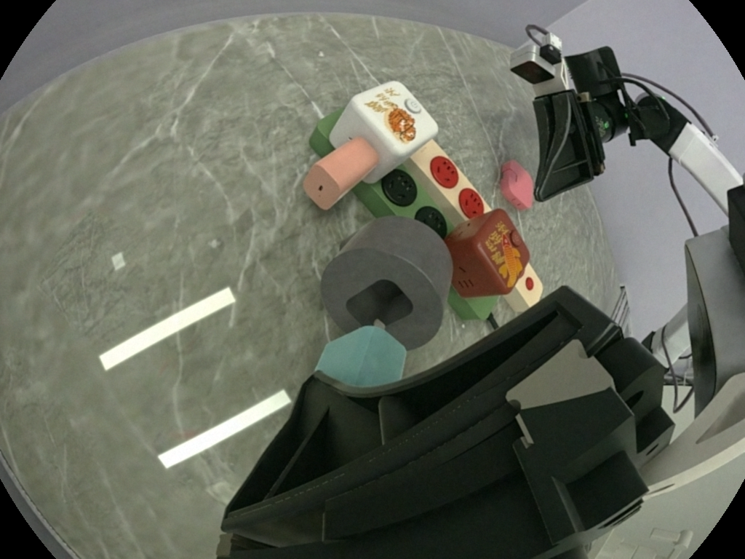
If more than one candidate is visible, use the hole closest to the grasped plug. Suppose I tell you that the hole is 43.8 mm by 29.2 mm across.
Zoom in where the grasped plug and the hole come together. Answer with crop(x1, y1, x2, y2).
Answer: crop(310, 220, 520, 430)
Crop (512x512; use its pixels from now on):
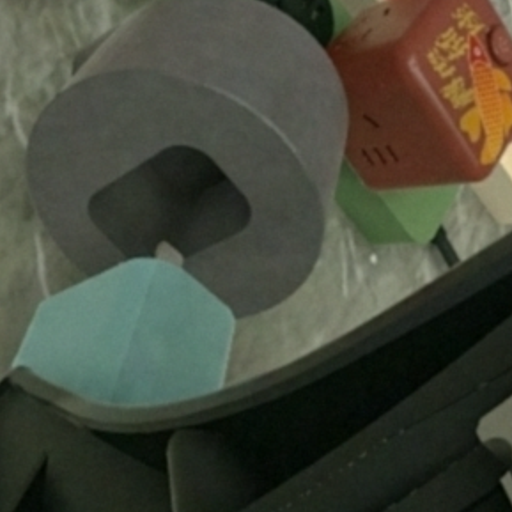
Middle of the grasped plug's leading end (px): (151, 258)
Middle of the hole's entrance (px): (165, 212)
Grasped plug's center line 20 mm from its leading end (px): (127, 332)
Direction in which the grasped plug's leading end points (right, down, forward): [0.24, -0.64, 0.73]
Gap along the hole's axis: 27.1 mm
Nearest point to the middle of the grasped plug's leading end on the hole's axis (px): (127, 283)
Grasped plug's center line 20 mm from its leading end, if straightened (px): (117, 323)
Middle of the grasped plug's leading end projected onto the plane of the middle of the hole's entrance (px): (188, 185)
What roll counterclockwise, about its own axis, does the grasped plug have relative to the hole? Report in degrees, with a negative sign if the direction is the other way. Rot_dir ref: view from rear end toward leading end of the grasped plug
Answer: -1
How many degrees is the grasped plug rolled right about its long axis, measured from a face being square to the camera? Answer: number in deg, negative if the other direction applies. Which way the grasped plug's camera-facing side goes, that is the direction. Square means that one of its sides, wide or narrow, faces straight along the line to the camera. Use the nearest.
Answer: +33
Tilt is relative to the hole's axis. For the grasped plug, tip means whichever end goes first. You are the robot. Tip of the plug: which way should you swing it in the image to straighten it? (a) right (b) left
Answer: a
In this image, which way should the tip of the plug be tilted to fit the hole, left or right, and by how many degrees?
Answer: Right, 7 degrees
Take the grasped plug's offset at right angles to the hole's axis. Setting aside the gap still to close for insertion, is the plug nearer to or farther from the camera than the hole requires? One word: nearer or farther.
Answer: nearer
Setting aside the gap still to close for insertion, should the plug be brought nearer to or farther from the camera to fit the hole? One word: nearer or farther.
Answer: farther
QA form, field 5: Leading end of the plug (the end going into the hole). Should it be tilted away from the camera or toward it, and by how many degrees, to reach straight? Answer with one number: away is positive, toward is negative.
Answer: 4°
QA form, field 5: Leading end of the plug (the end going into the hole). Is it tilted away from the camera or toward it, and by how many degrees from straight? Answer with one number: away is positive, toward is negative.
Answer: -4°
